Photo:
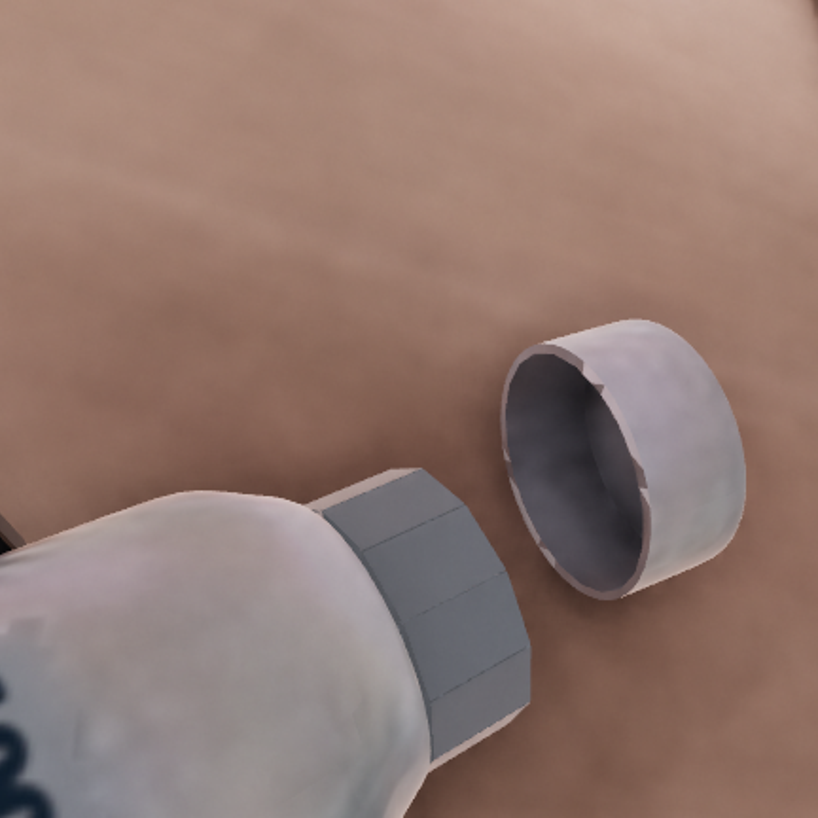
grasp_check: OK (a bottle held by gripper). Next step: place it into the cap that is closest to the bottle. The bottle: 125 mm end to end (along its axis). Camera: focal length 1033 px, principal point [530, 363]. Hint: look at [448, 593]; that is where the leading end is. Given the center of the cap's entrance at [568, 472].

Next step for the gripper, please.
Swing the bottle's tail end 5 degrees toward the top of the picture and 4 degrees further from the camera, pivoting on its leading end. Shift the bottle 9.4 mm toward the top of the picture and 7.9 mm further from the camera. Then slide it straight in.
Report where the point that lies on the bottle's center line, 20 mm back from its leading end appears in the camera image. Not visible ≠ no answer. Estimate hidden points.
[299, 670]
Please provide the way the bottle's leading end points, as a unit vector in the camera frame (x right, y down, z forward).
[0.78, -0.31, 0.54]
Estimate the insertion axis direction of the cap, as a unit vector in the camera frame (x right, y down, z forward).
[0.85, -0.24, 0.47]
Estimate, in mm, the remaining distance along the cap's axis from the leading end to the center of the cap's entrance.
25.3 mm
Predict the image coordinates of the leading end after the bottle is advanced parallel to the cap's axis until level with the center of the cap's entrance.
[618, 528]
